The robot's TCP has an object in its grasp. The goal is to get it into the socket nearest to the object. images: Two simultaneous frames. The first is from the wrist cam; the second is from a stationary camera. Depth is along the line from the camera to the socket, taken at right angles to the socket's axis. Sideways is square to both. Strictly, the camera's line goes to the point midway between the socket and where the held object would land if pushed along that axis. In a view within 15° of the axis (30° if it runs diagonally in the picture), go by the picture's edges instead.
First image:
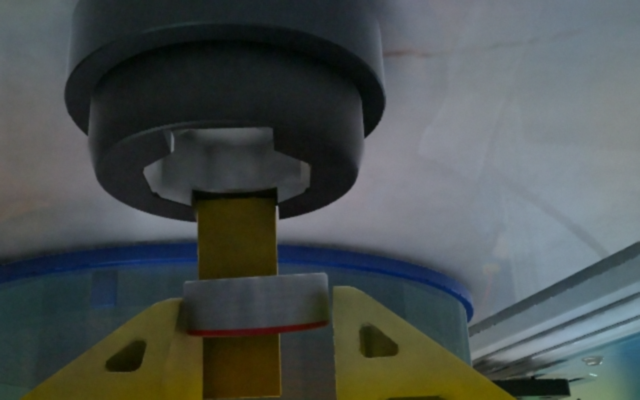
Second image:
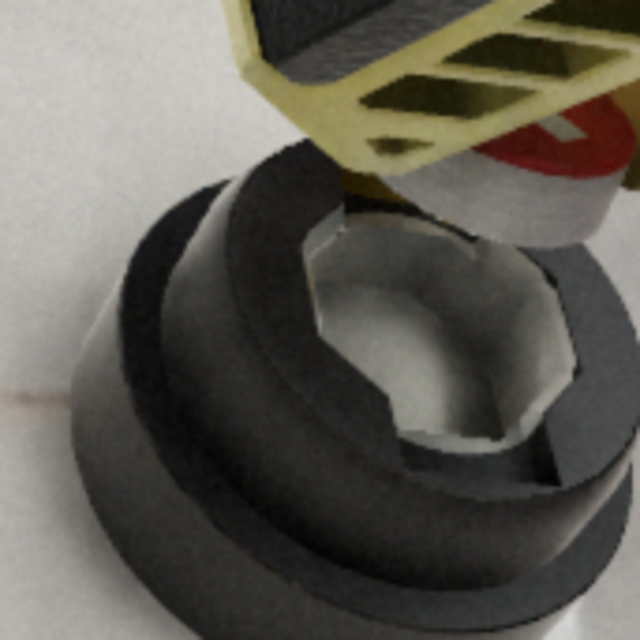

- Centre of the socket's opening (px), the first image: (227, 176)
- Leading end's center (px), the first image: (255, 276)
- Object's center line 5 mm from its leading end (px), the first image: (257, 309)
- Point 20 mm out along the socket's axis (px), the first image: (227, 300)
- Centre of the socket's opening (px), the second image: (446, 321)
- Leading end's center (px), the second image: (479, 174)
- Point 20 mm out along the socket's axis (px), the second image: (553, 174)
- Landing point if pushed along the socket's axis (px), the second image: (400, 289)
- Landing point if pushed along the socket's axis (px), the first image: (254, 183)
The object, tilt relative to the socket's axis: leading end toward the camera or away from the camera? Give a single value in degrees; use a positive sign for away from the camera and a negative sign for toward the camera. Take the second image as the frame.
-12
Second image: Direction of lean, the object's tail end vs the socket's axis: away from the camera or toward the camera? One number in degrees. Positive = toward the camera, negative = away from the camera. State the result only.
-12
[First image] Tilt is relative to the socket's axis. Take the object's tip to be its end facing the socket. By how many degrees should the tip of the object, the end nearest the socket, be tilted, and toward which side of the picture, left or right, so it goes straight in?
3° to the right
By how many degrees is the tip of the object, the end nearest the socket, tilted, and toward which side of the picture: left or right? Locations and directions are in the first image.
3° to the left
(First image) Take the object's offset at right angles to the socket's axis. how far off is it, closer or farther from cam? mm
farther, 3 mm
